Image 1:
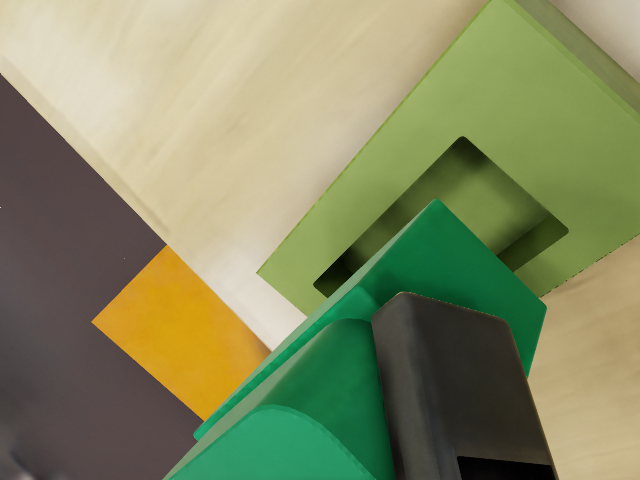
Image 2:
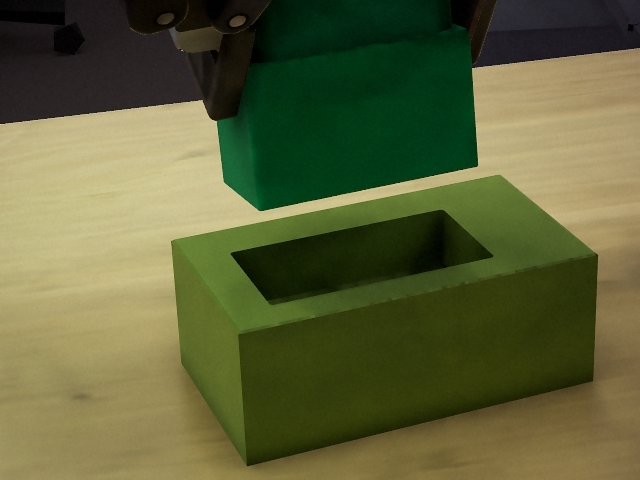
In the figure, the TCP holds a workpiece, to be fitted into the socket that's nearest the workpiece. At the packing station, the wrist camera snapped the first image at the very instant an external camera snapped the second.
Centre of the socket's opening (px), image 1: (423,261)
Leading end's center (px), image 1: (394,327)
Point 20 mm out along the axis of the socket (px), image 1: (405,305)
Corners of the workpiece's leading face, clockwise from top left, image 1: (283,340), (436,196), (549,308), (362,423)
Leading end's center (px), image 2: (350,174)
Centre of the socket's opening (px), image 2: (361,254)
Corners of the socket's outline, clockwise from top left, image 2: (229,252), (442,209), (494,256), (270,305)
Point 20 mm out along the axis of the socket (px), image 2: (359,189)
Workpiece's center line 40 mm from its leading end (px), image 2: (336,29)
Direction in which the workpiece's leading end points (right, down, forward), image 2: [0.09, 0.94, 0.33]
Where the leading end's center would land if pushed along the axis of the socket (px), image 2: (352,258)
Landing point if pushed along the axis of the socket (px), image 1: (418,269)
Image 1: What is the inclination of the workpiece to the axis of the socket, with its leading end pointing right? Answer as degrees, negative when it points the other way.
7.4
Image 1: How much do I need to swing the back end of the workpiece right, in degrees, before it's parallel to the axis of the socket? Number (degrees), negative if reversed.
7.4
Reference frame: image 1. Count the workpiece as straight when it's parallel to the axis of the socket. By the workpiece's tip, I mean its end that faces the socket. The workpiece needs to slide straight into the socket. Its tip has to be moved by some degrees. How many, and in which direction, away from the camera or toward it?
2.6 degrees, toward the camera.
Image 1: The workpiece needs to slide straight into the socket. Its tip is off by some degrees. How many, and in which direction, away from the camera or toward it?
2.6 degrees, away from the camera.
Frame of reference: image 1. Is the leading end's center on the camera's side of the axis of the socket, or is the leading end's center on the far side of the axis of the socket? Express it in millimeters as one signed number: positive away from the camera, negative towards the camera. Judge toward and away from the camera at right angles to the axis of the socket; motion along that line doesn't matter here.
2.9
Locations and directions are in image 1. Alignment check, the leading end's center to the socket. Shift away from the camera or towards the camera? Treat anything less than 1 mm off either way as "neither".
Towards
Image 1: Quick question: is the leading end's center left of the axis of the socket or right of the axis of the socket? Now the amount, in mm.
Left, 0.3 mm
